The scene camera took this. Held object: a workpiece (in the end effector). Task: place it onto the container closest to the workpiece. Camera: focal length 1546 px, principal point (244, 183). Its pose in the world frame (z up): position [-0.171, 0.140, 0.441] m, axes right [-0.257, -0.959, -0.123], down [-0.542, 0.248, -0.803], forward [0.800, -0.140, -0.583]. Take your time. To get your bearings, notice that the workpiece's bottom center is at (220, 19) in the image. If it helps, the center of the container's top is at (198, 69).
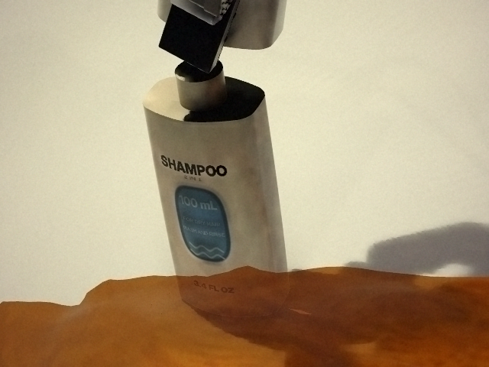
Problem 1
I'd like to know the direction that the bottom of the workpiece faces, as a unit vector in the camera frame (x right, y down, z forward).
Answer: [-0.09, 0.75, 0.66]
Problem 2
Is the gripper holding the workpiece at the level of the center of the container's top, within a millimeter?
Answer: No
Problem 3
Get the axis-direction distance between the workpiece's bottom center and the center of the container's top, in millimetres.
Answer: 17.7 mm
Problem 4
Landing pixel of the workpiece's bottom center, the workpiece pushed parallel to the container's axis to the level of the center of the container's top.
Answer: (226, 60)
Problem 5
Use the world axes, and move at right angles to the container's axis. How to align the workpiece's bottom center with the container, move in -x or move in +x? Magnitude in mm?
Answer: -x, 1.1 mm
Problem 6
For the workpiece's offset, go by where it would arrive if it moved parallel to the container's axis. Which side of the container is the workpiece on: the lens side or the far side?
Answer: the far side
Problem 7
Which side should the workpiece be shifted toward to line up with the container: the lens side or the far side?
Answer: the lens side
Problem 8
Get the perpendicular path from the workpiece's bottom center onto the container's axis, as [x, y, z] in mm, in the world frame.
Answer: [-1.1, 11.0, 0.0]
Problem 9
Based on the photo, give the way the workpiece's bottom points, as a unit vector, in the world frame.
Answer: [0.15, 0.18, -0.97]
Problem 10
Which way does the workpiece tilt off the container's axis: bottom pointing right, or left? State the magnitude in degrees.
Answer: Left, 11.8 deg
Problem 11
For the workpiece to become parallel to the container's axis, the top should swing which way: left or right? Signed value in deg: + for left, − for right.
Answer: 11.8
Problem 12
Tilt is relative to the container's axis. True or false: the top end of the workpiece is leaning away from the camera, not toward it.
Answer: False
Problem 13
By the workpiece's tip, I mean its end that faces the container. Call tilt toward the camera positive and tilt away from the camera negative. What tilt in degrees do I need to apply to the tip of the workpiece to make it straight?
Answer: +6.7°
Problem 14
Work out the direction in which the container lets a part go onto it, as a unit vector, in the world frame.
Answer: [0.00, 0.00, -1.00]
